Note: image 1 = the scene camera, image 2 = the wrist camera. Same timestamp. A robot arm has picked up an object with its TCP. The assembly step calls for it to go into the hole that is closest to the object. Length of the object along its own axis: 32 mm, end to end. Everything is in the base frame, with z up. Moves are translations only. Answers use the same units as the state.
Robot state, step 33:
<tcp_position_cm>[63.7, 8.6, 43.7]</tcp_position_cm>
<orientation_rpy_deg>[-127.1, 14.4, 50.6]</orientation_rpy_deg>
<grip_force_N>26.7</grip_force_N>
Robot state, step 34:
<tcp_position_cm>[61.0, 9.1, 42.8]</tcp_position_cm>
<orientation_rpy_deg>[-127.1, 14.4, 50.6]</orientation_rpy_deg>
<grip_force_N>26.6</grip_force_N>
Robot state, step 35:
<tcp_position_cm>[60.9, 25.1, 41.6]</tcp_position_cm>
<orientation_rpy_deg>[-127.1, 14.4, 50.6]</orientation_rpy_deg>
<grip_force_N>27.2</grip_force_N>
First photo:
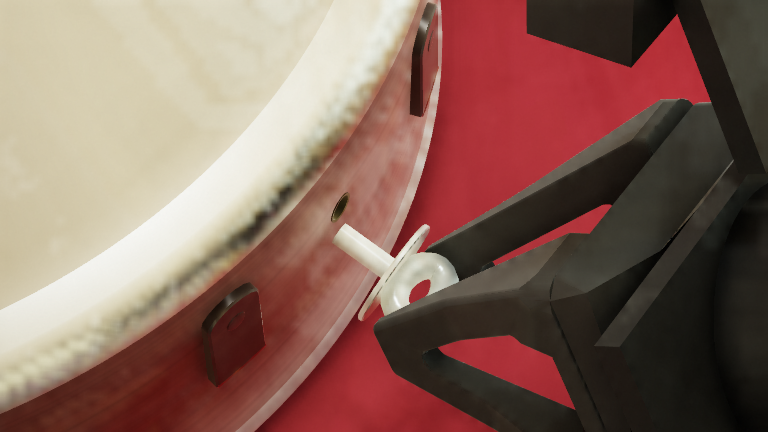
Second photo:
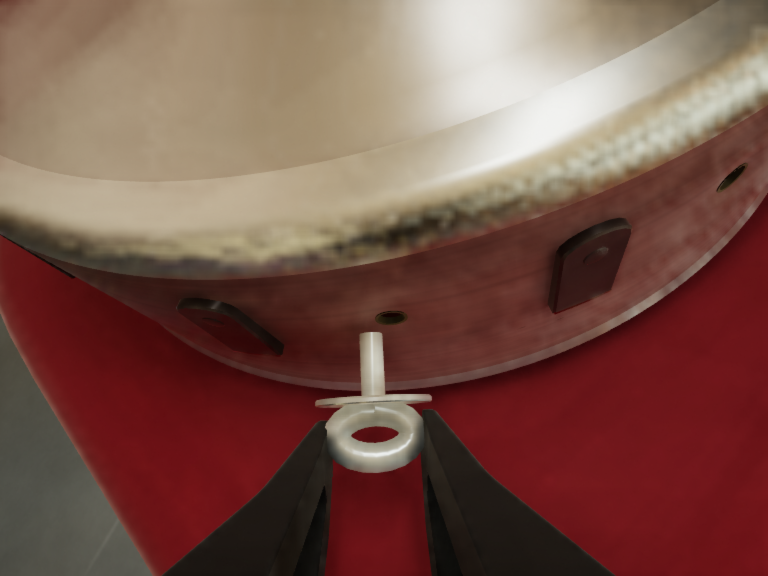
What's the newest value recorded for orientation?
[-127.1, 14.4, 50.6]
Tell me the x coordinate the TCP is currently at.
60.9 cm
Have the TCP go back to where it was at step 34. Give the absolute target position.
[61.0, 9.1, 42.8]
